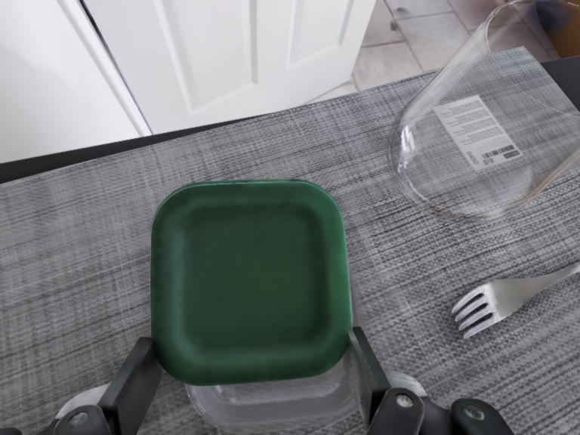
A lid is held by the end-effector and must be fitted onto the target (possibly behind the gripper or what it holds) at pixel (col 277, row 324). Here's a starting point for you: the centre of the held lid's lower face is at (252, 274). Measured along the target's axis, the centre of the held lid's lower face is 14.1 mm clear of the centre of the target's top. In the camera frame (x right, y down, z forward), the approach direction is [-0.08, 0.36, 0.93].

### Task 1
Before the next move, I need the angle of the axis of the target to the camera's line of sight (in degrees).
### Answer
3
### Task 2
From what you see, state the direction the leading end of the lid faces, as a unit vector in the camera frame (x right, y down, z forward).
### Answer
[-0.08, 0.13, 0.99]
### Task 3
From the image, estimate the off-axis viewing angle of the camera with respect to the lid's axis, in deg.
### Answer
4
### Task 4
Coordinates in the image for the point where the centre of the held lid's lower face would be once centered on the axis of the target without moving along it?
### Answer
(278, 322)
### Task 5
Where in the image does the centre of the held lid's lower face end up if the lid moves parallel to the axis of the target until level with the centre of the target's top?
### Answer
(253, 280)
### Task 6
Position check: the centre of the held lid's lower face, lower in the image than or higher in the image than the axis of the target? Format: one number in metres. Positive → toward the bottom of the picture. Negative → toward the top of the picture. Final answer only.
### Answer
-0.0209
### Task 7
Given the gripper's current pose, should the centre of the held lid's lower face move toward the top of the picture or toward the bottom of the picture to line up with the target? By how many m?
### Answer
0.0209 m down
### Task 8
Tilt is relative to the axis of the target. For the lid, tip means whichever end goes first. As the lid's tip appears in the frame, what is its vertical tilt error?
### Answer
Tip tilted up
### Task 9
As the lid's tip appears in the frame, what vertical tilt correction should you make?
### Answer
Tip tilted down
